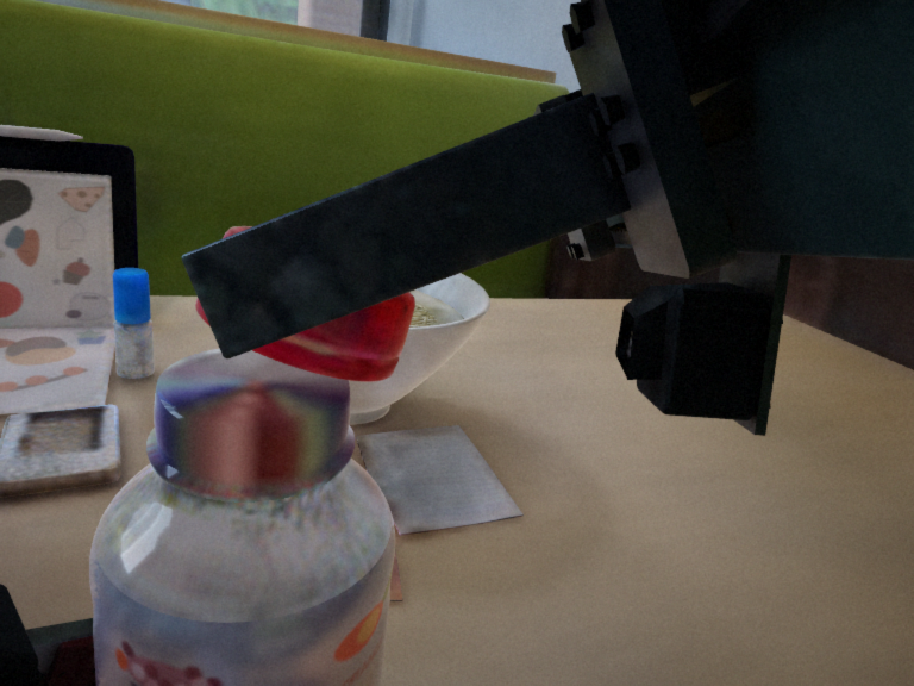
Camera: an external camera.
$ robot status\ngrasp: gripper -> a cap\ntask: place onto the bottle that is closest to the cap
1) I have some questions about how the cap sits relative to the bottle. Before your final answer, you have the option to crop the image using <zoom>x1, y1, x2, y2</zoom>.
<zoom>70, 70, 590, 590</zoom>
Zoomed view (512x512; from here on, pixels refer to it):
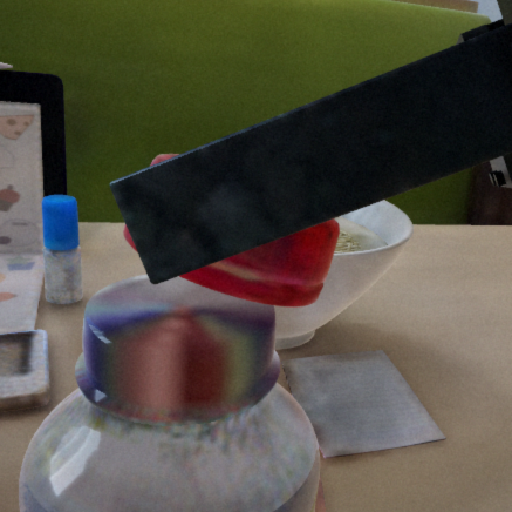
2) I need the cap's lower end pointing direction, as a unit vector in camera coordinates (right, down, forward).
[-0.38, 0.91, 0.16]
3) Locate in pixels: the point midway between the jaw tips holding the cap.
(192, 219)
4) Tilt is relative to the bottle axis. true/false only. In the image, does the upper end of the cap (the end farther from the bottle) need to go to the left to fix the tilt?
true
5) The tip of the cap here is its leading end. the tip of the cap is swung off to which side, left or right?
left
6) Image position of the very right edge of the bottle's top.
(276, 308)
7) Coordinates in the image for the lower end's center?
(224, 264)
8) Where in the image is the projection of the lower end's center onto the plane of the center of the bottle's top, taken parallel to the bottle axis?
(223, 292)
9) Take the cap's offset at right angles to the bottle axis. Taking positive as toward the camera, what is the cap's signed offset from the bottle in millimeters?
-7.4 mm
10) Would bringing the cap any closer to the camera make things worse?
No
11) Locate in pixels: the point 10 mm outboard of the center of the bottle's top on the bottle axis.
(185, 259)
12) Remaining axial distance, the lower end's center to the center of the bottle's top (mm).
6.3 mm
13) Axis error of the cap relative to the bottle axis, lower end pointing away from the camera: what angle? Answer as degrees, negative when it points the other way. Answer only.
-7
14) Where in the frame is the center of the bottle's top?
(184, 306)
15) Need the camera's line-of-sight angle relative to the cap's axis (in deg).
76°
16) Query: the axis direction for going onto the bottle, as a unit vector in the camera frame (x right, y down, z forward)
[-0.14, 0.92, 0.36]
